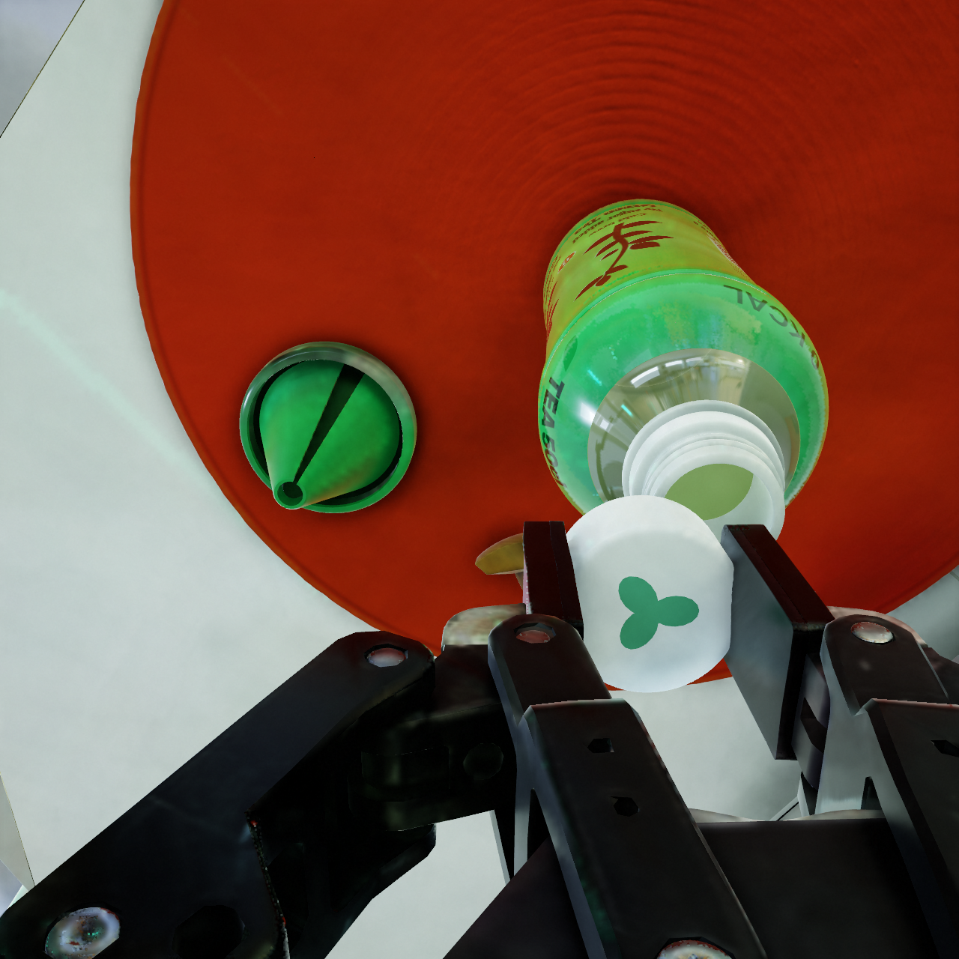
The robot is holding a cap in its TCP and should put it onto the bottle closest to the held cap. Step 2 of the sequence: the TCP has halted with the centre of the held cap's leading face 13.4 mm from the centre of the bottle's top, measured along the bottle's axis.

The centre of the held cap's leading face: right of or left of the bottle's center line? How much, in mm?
16.5 mm left

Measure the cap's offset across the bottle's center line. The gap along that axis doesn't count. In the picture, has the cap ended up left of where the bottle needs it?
Yes

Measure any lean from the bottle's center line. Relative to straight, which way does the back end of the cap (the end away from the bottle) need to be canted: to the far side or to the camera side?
Far side

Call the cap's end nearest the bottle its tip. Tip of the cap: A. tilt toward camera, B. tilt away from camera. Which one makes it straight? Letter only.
A

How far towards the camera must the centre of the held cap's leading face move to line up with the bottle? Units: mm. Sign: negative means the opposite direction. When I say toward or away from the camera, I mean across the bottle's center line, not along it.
+1.0

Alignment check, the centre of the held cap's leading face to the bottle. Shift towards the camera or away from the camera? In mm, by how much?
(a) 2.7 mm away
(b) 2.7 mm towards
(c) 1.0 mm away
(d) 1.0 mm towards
d
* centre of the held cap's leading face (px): [636, 575]
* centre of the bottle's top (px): [716, 516]
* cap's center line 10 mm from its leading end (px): [646, 596]
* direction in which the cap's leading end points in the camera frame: [-0.01, -0.27, 0.96]
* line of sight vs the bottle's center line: 26 degrees
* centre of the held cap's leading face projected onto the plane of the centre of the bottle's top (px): [631, 541]
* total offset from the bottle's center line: 16.6 mm
